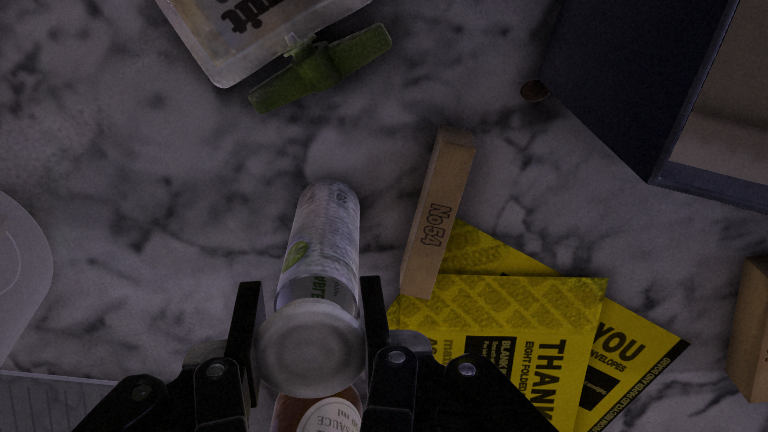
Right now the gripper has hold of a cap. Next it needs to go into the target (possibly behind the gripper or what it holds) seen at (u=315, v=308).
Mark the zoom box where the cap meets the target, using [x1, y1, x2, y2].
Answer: [190, 190, 410, 410]
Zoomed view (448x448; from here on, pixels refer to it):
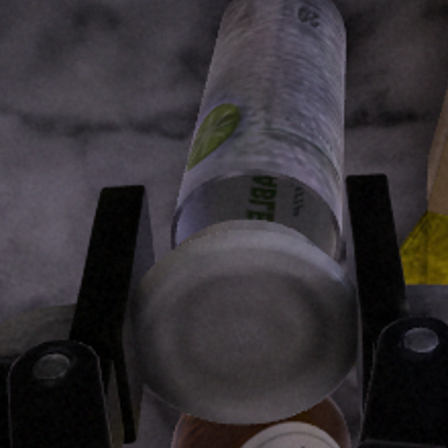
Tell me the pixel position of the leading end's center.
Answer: [246, 292]
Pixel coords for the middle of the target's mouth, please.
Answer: [256, 241]
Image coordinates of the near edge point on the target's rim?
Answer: [265, 174]
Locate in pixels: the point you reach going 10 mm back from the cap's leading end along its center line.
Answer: [245, 334]
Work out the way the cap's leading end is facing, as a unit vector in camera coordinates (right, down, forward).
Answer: [-0.09, -0.46, 0.88]
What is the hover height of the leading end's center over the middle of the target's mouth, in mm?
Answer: 22.9 mm
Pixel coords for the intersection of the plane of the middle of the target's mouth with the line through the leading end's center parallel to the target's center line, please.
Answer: [258, 208]
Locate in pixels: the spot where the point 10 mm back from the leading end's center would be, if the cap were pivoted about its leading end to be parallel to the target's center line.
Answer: [240, 334]
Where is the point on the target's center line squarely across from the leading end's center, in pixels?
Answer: [244, 327]
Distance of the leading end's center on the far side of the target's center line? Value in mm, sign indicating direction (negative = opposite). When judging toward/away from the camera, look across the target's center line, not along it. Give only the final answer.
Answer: -6.9
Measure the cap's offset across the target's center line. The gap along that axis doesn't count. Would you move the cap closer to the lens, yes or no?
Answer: No
